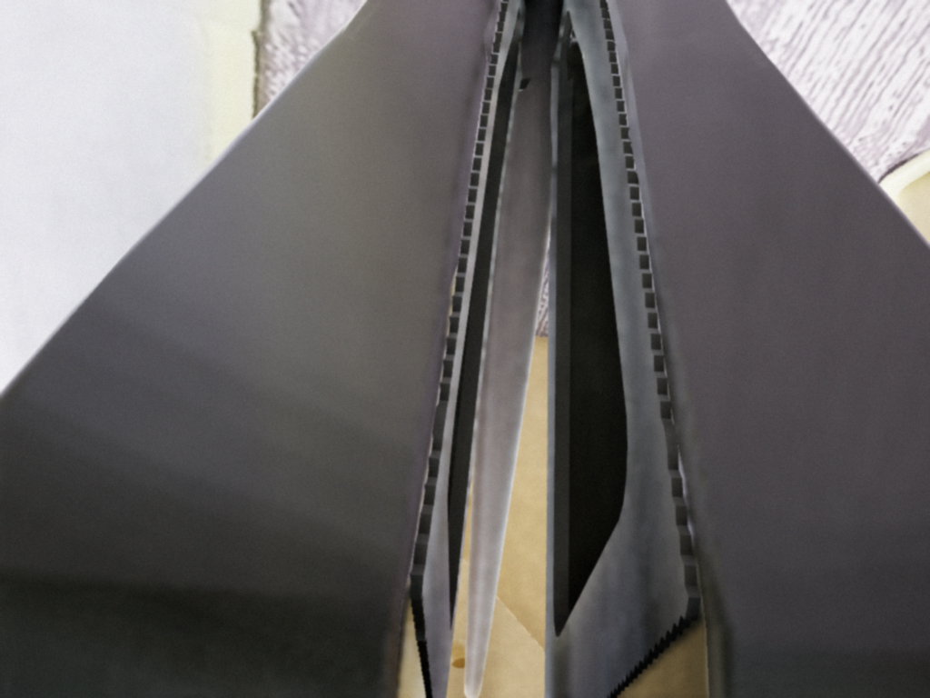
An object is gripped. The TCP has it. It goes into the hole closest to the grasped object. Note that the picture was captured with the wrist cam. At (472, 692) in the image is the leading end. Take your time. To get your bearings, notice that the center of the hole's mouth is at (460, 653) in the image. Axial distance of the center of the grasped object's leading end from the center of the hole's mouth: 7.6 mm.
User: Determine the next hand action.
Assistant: Tilt the object's back end 13.9° down in the image, pivoting on its leading end. Move the object 0.003 m left and 0.009 m up in the image. Then push it straight in.
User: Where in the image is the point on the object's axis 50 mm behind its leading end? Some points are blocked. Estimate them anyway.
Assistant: (480, 604)
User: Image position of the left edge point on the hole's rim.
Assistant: (446, 653)
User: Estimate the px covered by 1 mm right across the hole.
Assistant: 4.3
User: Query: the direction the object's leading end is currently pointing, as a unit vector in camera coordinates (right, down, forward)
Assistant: [-0.03, 0.58, 0.81]
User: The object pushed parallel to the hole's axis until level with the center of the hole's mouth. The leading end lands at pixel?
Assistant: (472, 695)
